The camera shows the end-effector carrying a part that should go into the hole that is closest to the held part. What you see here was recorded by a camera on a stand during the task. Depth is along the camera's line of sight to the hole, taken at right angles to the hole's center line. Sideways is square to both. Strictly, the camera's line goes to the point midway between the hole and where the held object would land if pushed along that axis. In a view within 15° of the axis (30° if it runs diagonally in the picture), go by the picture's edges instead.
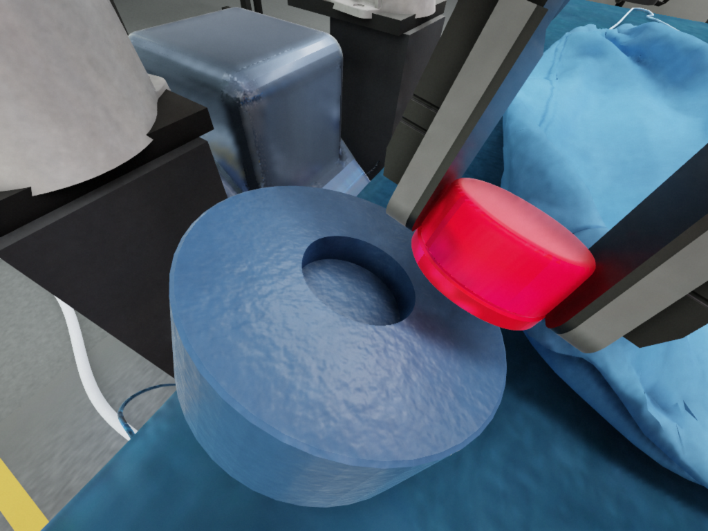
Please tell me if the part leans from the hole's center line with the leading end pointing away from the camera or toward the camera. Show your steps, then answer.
If it were straight, the part would be seen about 63° from end-on
It's seen about 66° from end-on
Its tail end leans 66 - 63 = 3° away from the camera, so its leading end points toward the camera
Answer: Toward
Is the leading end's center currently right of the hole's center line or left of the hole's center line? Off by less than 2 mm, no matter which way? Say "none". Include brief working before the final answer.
Leading end at [472, 273], hole at [361, 275]
Gap along the axis ≈ 17.5 mm
Pushed straight in, it lands at [432, 319]
Its miss has a component of 83.5 px right
Scale that way ≈ 3.8 px/mm
Offset = 83.5 / 3.8 = 22.0 mm
Answer: Right
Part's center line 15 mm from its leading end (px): [519, 219]
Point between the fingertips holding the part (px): [501, 240]
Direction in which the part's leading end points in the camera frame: [-0.39, 0.71, 0.58]
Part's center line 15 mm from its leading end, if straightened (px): [518, 220]
